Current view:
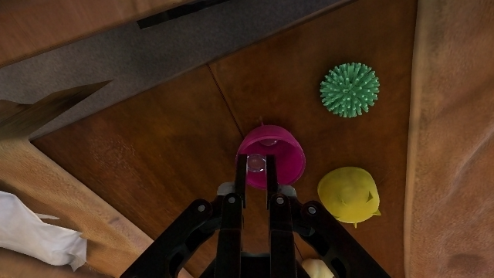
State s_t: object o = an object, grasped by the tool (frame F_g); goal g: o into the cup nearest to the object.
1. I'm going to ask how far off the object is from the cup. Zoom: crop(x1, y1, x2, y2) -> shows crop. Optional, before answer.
crop(160, 80, 330, 250)
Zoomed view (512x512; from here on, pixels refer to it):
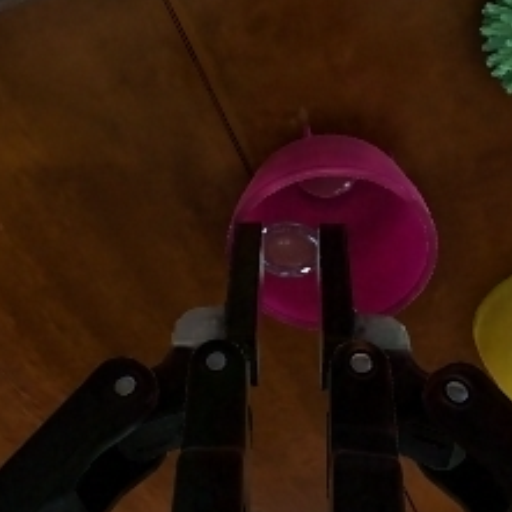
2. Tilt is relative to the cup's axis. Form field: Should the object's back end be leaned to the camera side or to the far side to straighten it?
The back end should be leaned 5° to the camera side.
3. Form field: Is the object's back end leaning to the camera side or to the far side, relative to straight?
The back end leans 5° to the far side.
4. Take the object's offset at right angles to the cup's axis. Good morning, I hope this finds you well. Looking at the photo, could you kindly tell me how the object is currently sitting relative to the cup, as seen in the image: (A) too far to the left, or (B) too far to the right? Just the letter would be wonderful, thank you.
A
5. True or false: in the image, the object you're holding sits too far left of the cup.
True
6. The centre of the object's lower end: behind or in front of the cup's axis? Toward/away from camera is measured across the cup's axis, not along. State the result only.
In front
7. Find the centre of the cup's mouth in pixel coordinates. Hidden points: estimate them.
(331, 257)
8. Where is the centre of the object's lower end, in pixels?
(288, 242)
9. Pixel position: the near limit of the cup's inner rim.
(330, 176)
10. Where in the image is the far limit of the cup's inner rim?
(331, 326)
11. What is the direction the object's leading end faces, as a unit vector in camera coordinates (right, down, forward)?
[0.03, -0.62, 0.78]
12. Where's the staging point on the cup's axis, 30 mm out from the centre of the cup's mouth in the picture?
(336, 339)
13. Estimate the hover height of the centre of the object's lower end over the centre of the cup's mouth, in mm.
2.1
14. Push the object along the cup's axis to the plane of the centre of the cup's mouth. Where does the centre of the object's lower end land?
(288, 237)
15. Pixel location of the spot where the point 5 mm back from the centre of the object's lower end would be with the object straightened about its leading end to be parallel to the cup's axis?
(288, 254)
